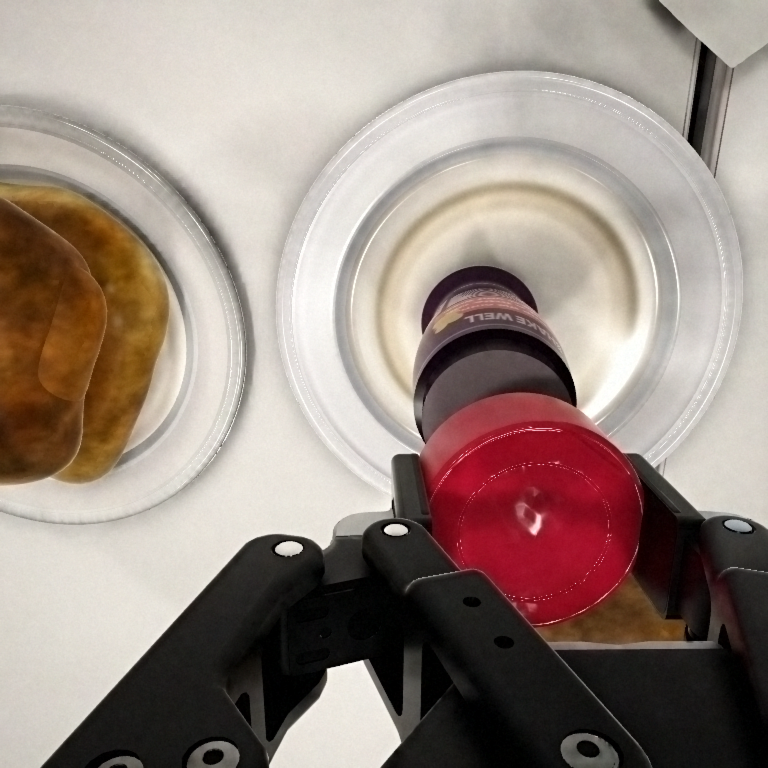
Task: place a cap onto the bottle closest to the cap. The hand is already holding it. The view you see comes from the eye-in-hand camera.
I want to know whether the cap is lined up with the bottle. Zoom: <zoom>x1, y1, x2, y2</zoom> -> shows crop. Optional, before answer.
<zoom>260, 240, 690, 670</zoom>
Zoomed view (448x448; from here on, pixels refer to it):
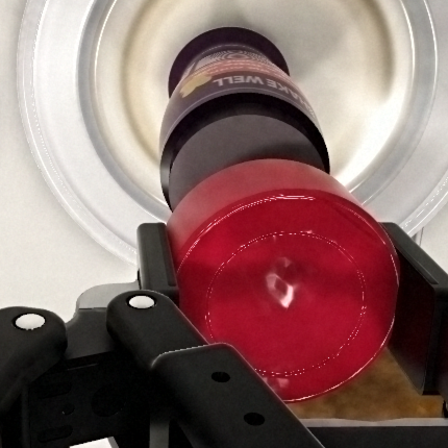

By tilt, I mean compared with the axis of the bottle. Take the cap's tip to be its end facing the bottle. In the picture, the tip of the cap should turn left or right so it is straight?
right

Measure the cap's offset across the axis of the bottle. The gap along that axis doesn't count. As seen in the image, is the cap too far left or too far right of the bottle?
Too far right

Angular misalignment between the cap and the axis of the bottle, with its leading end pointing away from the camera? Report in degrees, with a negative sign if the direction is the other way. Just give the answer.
1

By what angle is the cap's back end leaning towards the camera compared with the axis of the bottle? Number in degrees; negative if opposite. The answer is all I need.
1

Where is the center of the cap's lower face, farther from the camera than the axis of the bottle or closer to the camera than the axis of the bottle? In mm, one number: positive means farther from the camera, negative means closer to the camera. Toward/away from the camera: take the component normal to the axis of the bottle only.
5.0

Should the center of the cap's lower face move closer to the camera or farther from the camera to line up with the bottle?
Closer

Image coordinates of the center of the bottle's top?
(246, 189)

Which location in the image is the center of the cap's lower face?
(264, 260)

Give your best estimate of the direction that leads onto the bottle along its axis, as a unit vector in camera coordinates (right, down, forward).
[0.08, -0.34, 0.94]

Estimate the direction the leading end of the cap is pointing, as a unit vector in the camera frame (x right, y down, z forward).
[-0.03, -0.30, 0.95]

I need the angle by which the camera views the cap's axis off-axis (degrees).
29

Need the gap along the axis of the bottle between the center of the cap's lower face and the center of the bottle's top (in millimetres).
30.3

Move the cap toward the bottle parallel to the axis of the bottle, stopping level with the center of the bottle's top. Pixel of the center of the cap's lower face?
(253, 205)

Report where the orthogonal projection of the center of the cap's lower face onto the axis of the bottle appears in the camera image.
(256, 241)

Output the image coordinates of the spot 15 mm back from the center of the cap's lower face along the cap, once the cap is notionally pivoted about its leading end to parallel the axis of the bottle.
(271, 294)
